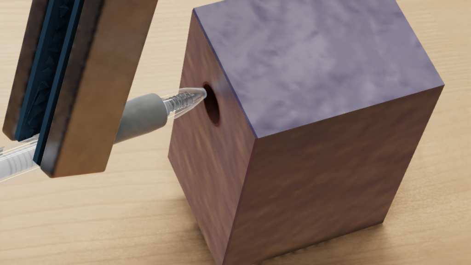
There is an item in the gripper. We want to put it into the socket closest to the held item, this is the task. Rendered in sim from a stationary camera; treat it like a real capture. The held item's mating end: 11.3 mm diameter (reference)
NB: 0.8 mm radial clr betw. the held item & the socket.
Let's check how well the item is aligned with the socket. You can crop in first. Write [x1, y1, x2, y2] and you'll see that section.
[130, 10, 290, 170]
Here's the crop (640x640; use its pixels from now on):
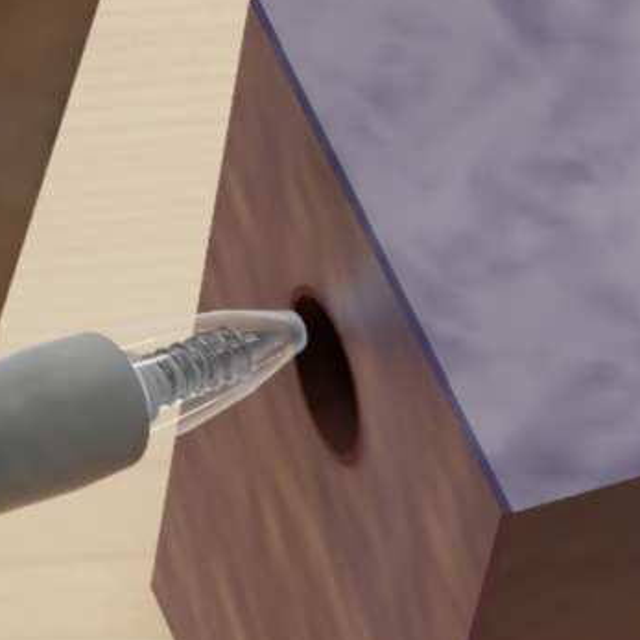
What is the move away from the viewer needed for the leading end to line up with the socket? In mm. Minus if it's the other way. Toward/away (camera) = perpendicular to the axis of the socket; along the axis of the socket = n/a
1.2
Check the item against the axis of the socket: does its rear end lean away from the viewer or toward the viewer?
toward
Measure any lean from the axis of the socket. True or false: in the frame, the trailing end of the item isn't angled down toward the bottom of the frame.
False
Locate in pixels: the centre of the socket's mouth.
[325, 375]
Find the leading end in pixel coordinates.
[294, 330]
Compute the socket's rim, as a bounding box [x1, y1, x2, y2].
[292, 294, 358, 456]
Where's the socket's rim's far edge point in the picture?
[300, 382]
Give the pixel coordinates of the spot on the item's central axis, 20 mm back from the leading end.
[83, 408]
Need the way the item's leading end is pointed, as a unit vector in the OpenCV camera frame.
[0.78, -0.31, 0.55]
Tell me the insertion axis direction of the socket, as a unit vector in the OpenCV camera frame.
[0.91, -0.26, 0.32]
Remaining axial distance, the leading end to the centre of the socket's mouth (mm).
1.8 mm
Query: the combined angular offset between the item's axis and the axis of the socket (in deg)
16 degrees
